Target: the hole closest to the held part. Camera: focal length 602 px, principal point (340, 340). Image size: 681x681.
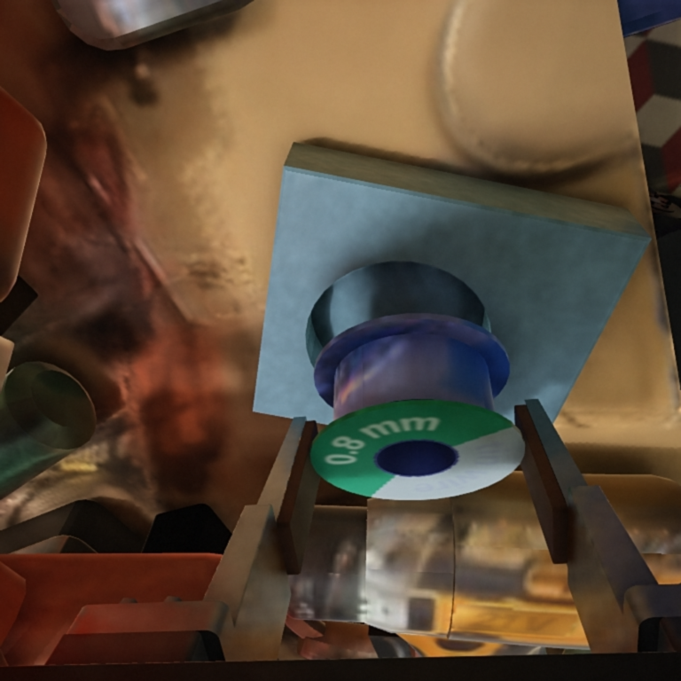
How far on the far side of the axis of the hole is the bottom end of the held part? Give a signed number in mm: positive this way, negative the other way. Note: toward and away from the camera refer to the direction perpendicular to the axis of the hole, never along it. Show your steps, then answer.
Leading end at (410, 374), hole at (397, 343)
Gap along the axis ≈ 17.2 mm
Pushed straight in, it lands at (408, 340)
Its miss has a component of 2.4 px closer to the camera
Scale that way ≈ 2.57 px/mm
Offset = 2.4 / 2.57 = 0.9 mm
Answer: -0.9

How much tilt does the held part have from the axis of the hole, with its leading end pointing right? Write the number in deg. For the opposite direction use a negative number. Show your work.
Leading end at (410, 374)
20 mm back along its center line: (414, 435)
If it were straight, that would be at (412, 420)
The difference has a component of 1.8 px right
At about 3.73 px/mm, that's 1.8 / 3.73 = 0.5 mm
Its back end leans asin(0.5 / 20) = 1° that way, so its leading end points left
Answer: -1

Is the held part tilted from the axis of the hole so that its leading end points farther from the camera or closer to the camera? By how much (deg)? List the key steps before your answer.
Leading end at (410, 374)
20 mm back along its center line: (414, 435)
If it were straight, that would be at (412, 420)
The difference has a component of 16.8 px farther from the camera
At about 2.72 px/mm, that's 16.8 / 2.72 = 6.2 mm
Its back end leans asin(6.2 / 20) = 18° that way, so its leading end points closer to the camera
Answer: 18° closer

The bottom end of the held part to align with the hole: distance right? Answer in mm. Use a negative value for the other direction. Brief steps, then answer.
Leading end at (410, 374), hole at (397, 343)
Gap along the axis ≈ 17.2 mm
Pushed straight in, it lands at (408, 340)
Its miss has a component of 11.4 px right
Scale that way ≈ 3.17 px/mm
Offset = 11.4 / 3.17 = 3.6 mm
Answer: -3.6
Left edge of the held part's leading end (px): (314, 378)
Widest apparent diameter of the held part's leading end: 195 px
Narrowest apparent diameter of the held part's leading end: 108 px
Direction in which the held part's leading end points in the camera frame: [0.01, -0.80, 0.60]
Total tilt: 18°
